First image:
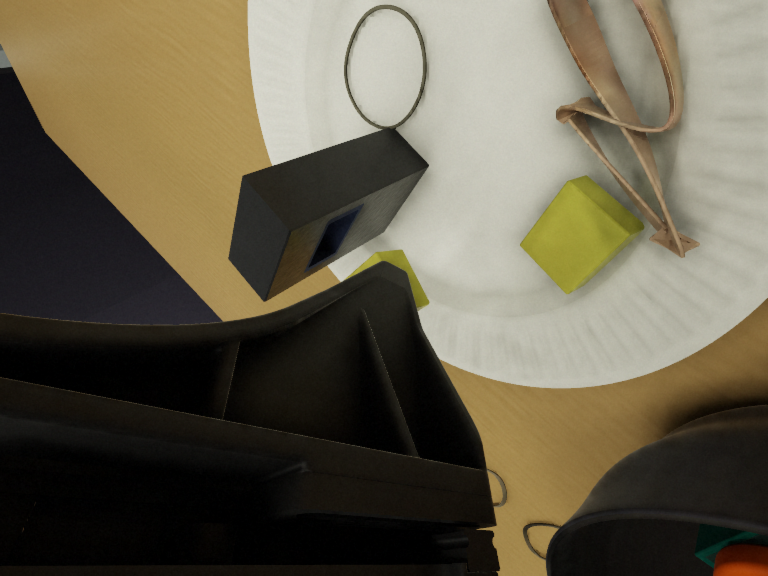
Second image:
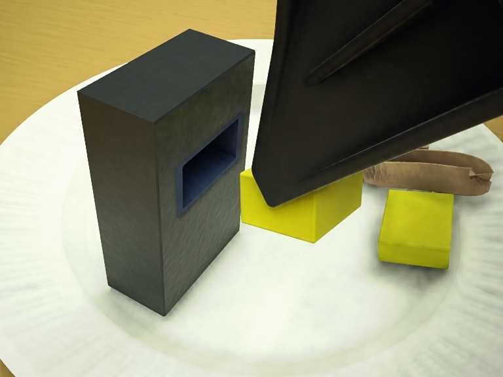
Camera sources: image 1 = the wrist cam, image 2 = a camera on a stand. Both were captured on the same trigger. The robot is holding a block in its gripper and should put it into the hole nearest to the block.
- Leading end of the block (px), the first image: (366, 269)
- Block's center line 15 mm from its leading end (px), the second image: (310, 192)

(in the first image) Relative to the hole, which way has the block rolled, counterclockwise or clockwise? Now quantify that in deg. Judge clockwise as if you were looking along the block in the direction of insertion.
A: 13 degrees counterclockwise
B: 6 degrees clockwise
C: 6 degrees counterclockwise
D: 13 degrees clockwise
D

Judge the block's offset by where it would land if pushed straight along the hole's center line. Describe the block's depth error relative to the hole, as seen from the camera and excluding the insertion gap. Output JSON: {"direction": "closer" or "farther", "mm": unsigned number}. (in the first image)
{"direction": "closer", "mm": 1.6}

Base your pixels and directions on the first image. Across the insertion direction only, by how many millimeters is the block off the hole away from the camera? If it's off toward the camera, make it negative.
-1.6 mm

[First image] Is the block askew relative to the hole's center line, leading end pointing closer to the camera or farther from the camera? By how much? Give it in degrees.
6 degrees farther

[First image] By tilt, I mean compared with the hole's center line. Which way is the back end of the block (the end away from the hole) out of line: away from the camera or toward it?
Toward it
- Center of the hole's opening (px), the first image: (332, 240)
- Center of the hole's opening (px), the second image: (211, 162)

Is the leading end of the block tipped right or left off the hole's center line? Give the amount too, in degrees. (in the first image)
15 degrees right
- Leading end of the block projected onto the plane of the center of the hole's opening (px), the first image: (336, 235)
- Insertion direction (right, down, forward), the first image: [-0.66, -0.74, 0.12]
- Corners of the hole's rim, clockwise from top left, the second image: (182, 166), (238, 118), (235, 158), (182, 209)
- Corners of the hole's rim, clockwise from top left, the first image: (329, 224), (359, 209), (335, 252), (307, 268)
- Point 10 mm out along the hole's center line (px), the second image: (238, 173)
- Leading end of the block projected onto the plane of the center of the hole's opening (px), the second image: (216, 160)
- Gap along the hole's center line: 1.94 cm
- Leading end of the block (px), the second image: (268, 182)

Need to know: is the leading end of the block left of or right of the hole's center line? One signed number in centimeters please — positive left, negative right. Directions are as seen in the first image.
-0.25

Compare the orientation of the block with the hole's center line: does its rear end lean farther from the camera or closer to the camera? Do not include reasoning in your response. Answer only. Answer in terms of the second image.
Closer

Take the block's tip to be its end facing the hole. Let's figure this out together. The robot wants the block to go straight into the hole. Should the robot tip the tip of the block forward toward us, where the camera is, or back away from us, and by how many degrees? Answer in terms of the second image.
Forward toward us, 14 degrees.

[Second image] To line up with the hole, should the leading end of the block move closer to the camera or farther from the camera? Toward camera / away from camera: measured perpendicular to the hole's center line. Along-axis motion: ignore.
Closer

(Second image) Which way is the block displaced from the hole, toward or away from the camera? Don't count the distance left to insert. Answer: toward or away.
away

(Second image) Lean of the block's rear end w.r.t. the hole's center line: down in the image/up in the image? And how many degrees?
8 degrees up
